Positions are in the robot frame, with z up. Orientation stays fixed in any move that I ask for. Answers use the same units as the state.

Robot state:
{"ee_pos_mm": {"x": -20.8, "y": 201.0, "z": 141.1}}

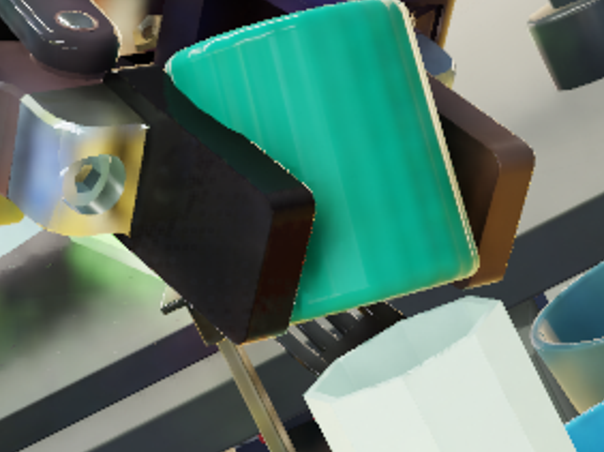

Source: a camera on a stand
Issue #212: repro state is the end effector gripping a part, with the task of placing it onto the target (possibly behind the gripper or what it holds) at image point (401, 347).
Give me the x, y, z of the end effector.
{"x": -20.8, "y": 201.0, "z": 141.1}
